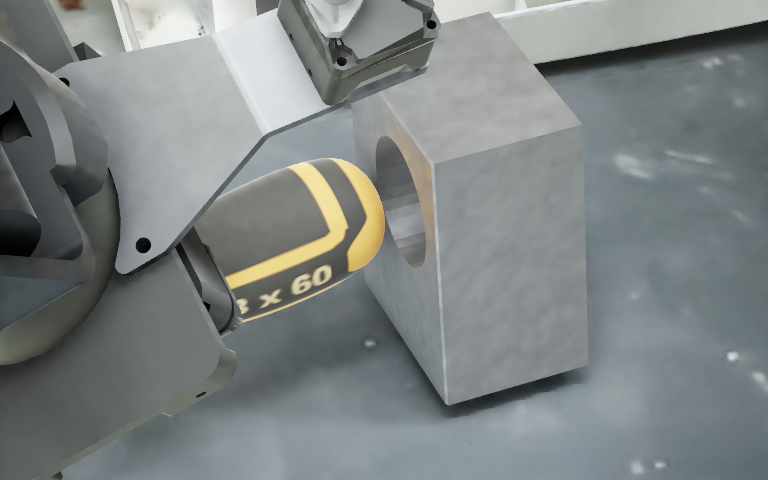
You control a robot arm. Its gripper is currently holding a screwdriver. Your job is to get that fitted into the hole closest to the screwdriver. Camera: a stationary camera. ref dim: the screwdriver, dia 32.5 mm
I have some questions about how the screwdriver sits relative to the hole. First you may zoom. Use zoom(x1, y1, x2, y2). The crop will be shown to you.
zoom(210, 20, 520, 330)
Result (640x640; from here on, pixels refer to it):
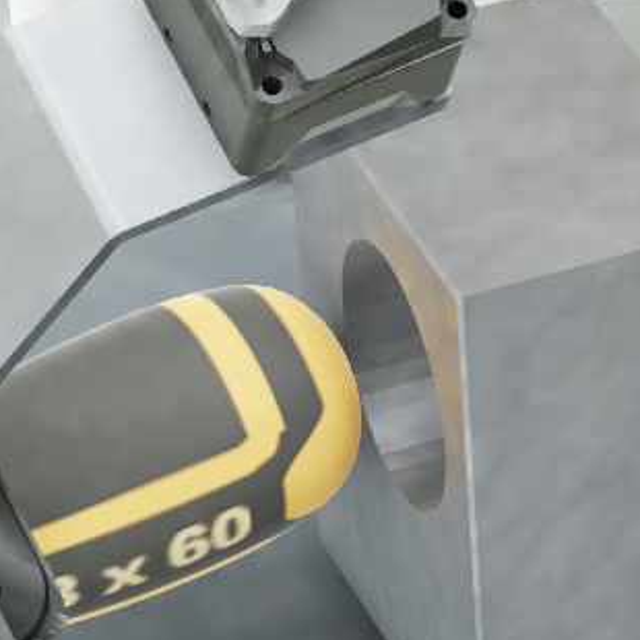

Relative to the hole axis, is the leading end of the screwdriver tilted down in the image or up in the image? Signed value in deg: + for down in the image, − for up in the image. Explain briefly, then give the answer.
Leading end at (341, 367)
30 mm back along its center line: (122, 459)
If it were straight, that would be at (109, 429)
The difference has a component of 32.5 px down in the image
At about 8.29 px/mm, that's 32.5 / 8.29 = 3.9 mm
Its tail end leans asin(3.9 / 30) = 7° that way, so its leading end points up in the image
Answer: -7

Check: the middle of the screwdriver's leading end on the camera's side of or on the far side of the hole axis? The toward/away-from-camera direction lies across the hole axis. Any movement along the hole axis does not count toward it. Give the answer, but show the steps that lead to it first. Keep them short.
Leading end at (341, 367), hole at (393, 376)
Gap along the axis ≈ 1.8 mm
Pushed straight in, it lands at (355, 363)
Its miss has a component of 33.3 px away from the camera
Scale that way ≈ 2.19 px/mm
Offset = 33.3 / 2.19 = 15.2 mm
Answer: Far side

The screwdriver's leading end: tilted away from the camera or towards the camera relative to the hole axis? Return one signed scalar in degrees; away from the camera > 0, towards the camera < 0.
3

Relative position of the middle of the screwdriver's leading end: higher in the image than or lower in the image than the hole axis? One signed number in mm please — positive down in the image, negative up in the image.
-2.7
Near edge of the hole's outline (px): (430, 366)
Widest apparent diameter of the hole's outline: 284 px
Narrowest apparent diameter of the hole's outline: 76 px
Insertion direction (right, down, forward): [0.93, -0.25, 0.26]
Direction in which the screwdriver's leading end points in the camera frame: [0.88, -0.37, 0.30]
